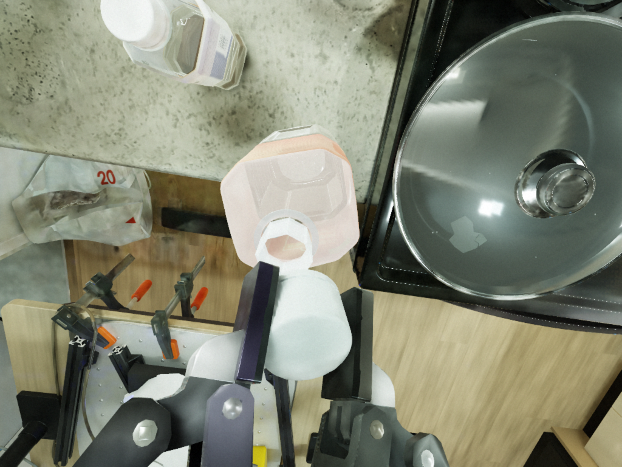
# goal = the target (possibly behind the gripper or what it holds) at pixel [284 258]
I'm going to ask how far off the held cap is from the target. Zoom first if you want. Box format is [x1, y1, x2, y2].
[180, 230, 360, 410]
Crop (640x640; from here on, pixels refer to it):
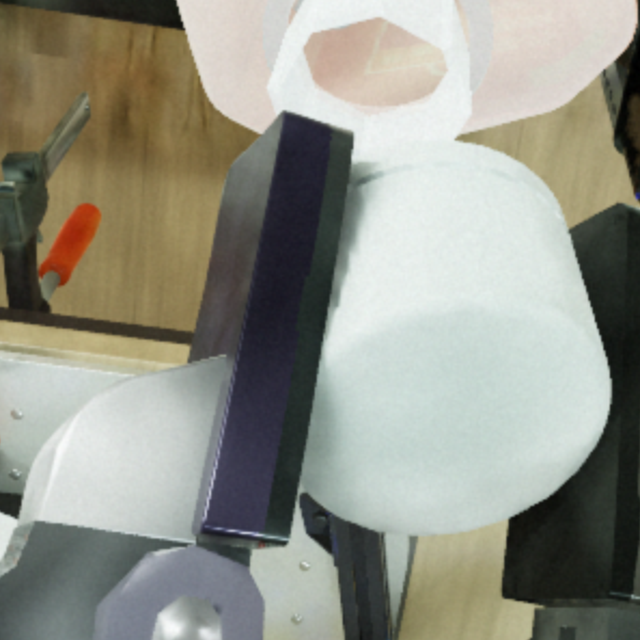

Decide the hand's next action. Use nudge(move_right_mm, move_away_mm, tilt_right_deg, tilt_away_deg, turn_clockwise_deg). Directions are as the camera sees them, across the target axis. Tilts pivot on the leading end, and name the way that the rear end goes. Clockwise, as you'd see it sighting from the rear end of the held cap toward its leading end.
nudge(-7.9, -3.2, -9, -5, 0)
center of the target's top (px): (371, 100)
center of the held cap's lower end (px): (421, 261)
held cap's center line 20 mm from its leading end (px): (447, 402)
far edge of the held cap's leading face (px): (405, 373)
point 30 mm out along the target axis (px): (350, 224)
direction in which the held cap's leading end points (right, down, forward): [-0.15, -0.46, 0.87]
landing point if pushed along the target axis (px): (429, 128)
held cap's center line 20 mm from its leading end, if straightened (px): (414, 385)
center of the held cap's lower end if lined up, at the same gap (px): (350, 228)
